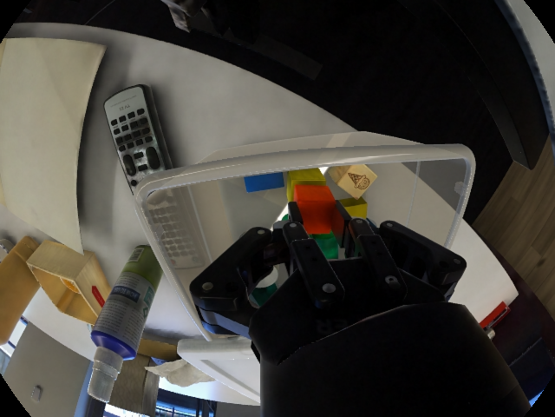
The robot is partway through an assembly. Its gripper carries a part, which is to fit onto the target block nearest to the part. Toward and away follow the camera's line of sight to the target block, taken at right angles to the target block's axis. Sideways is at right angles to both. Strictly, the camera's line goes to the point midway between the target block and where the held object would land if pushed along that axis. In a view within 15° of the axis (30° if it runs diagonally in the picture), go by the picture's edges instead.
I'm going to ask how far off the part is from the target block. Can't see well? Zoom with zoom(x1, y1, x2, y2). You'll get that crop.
zoom(250, 140, 350, 240)
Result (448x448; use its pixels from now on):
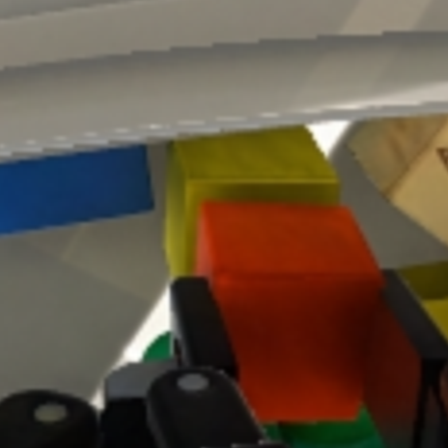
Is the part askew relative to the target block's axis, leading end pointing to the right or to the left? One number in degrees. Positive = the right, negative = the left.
1
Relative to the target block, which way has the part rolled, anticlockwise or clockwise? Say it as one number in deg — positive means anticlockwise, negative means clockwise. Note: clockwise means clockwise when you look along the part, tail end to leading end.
-2
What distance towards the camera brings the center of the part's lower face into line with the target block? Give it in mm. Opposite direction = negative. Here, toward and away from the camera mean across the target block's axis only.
2.2
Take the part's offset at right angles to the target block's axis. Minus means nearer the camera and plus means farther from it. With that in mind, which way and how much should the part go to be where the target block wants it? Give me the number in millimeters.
-2.2 mm
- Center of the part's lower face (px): (267, 271)
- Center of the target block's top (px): (261, 251)
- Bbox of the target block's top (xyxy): [180, 179, 344, 320]
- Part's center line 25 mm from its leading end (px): (293, 343)
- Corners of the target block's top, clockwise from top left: (185, 181), (344, 179), (328, 315), (180, 320)
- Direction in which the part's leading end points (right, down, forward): [-0.06, -0.52, 0.85]
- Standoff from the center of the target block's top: 4.2 mm
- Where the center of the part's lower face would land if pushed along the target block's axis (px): (263, 261)
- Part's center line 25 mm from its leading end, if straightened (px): (296, 341)
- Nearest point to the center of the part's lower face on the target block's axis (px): (265, 261)
